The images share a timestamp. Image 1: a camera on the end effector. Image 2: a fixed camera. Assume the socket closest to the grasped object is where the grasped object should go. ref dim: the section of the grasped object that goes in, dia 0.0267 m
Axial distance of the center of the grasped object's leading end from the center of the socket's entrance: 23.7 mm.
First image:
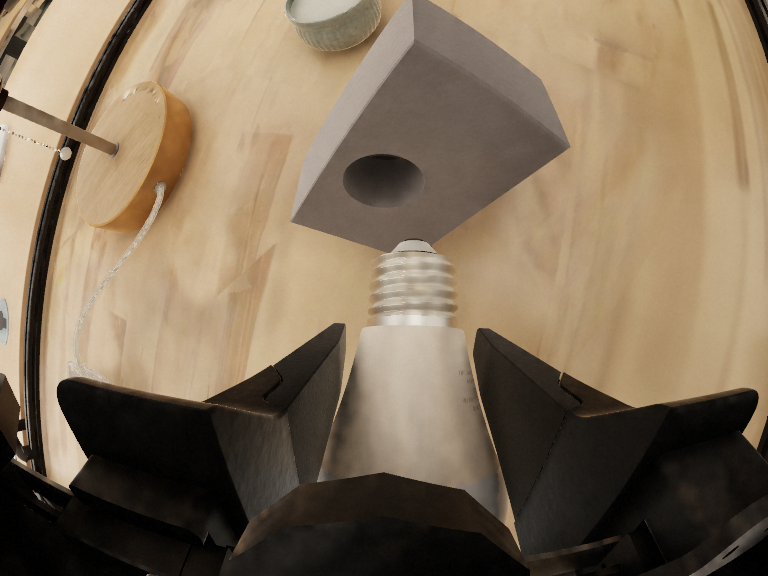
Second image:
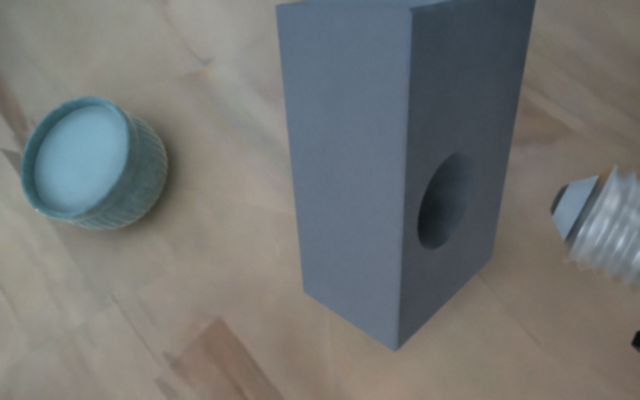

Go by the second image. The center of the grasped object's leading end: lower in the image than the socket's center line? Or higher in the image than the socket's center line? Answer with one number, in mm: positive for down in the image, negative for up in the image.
-9

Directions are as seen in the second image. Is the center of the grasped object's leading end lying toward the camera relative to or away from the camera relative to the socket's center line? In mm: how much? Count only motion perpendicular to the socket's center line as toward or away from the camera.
Away, 4 mm

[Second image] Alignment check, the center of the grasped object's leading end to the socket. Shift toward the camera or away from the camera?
Toward

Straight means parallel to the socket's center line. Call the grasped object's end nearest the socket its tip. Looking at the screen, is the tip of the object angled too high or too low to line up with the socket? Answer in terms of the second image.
Too high

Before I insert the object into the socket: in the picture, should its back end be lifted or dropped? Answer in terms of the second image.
Lifted

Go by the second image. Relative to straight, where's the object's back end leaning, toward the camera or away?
It's leaning away from the camera.

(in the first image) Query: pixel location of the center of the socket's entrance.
[383, 183]

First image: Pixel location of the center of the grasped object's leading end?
[414, 240]

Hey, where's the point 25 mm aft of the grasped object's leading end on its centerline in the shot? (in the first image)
[412, 322]

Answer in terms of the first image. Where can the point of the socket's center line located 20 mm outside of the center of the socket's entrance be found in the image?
[380, 231]

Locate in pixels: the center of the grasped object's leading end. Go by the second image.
[554, 198]

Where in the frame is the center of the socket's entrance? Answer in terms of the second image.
[447, 202]

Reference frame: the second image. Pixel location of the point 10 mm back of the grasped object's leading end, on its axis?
[599, 215]

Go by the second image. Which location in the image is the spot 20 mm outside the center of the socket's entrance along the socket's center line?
[520, 227]

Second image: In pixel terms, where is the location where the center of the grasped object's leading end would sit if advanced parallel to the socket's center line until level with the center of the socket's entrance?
[465, 171]

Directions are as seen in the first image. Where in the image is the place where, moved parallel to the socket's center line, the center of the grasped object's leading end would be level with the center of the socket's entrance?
[413, 182]

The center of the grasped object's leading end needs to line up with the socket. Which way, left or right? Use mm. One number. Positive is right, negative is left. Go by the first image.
-10
